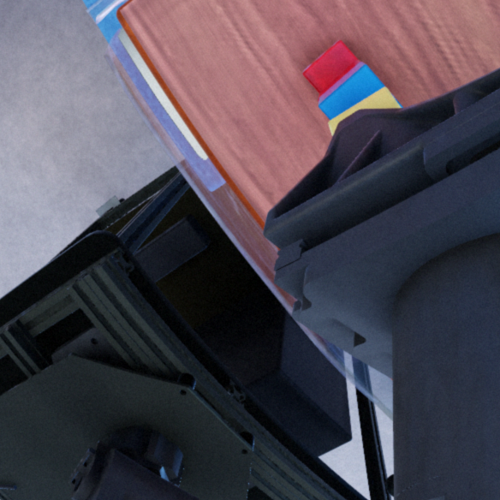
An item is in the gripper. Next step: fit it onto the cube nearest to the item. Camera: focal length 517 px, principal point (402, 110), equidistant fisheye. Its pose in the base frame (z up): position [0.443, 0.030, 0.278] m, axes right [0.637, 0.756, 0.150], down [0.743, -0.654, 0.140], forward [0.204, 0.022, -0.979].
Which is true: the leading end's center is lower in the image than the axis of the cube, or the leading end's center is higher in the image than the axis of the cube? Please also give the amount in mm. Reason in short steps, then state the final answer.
Leading end at (373, 130), cube at (362, 108)
Gap along the axis ≈ 10.7 mm
Pushed straight on, it lands at (371, 126)
Its miss has a component of 17.3 px down in the image
Scale that way ≈ 2.2 px/mm
Offset = 17.3 / 2.2 = 7.9 mm
=> Lower, 7.9 mm
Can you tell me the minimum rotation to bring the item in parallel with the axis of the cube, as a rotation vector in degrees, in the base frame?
[-4, -16, 0]
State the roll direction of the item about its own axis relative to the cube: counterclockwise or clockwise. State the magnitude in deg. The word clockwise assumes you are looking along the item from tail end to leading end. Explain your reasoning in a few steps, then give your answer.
Across its leading end, its midline runs from (345, 148) to (402, 112)
Matched to the cube, that would run from (348, 151) to (399, 108)
So it's rolled about 8° clockwise
=> Clockwise, 8°
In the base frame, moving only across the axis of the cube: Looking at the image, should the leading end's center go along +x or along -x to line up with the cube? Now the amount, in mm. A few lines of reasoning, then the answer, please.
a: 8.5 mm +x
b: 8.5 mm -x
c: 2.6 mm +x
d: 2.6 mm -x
Move right ≈ -4.0 mm, along [0.64, 0.76, 0.00]
Move down in the image ≈ -7.8 mm, along [0.76, -0.64, 0.00]
x: -4.0 × 0.64 + -7.8 × 0.76 = -8.5 mm
=> b
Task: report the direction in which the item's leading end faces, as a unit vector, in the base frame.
[-0.27, 0.06, -0.96]
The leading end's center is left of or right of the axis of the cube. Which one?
Right
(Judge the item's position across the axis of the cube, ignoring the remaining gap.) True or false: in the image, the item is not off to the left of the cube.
True
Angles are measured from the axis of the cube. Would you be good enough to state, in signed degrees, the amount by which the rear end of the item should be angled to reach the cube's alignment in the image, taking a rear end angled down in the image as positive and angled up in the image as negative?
-14°
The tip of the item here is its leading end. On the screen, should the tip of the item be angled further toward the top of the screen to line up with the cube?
No
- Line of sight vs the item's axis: 28°
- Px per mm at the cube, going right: 2.2
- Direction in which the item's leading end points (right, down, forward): [-0.27, -0.38, 0.89]
